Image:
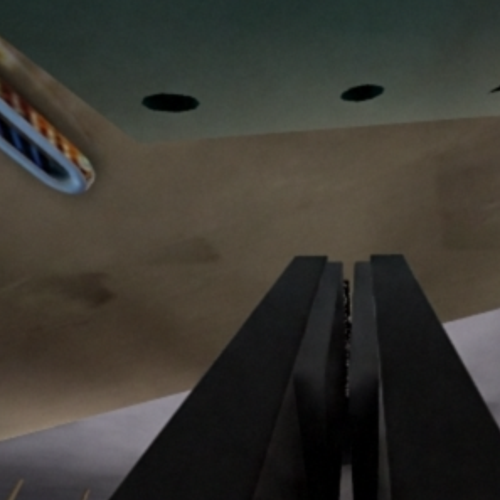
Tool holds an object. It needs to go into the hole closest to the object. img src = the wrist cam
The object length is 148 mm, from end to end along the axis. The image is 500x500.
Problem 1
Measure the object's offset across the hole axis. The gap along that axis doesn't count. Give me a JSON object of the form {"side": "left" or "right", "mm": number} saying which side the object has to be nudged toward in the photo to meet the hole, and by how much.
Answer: {"side": "right", "mm": 7.3}

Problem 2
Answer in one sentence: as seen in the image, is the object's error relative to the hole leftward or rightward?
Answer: Its error is leftward.

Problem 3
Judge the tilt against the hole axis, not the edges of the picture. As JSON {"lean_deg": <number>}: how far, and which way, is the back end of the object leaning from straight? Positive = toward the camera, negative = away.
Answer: {"lean_deg": -14}

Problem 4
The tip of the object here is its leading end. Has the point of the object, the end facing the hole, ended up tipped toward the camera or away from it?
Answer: Toward the camera

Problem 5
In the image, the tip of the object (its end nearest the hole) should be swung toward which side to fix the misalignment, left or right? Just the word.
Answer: left
